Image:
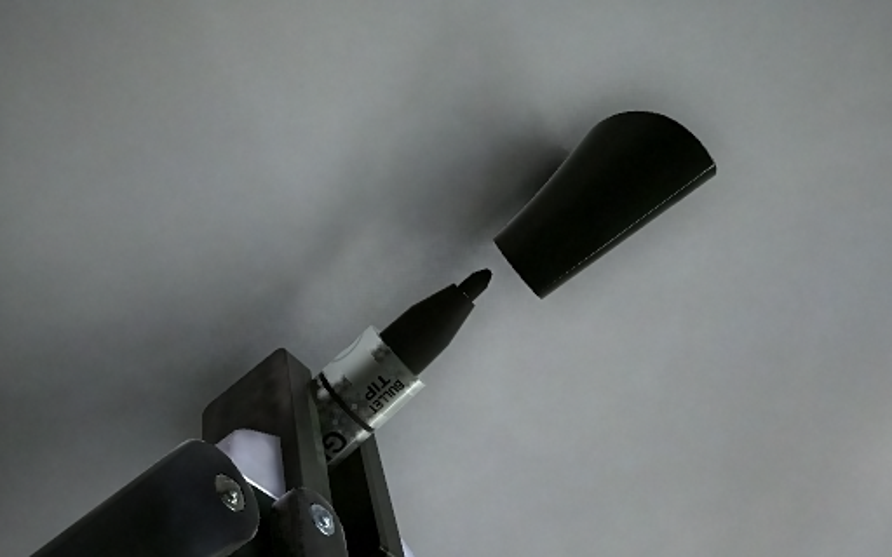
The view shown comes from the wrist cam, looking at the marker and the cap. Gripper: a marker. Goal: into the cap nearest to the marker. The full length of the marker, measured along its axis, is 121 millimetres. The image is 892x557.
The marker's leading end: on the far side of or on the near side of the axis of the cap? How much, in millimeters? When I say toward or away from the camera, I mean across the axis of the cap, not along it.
Hard to tell from this view: somewhere between 12 mm to the near side and 6 mm to the far side. I'd look again from closer, or from another side.
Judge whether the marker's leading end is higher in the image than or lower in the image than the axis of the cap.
Higher
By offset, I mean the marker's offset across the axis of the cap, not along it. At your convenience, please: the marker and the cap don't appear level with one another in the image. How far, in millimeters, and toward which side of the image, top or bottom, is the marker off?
Toward the top, 3 mm
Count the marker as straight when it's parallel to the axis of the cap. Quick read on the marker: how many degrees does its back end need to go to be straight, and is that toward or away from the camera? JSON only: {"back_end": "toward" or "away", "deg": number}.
{"back_end": "away", "deg": 11}
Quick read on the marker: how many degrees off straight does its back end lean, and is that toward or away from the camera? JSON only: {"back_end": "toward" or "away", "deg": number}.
{"back_end": "toward", "deg": 11}
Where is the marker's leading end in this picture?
[490, 270]
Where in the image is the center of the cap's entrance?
[517, 268]
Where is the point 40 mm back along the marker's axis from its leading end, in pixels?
[335, 412]
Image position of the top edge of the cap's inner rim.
[496, 241]
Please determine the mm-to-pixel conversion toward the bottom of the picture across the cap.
5.1
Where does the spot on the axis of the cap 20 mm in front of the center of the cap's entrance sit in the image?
[439, 331]
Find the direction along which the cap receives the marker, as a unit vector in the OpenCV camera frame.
[0.77, -0.62, -0.16]
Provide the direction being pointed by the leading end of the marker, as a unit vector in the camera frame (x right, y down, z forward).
[0.74, -0.67, 0.03]
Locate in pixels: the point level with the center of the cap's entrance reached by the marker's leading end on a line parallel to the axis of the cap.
[506, 257]
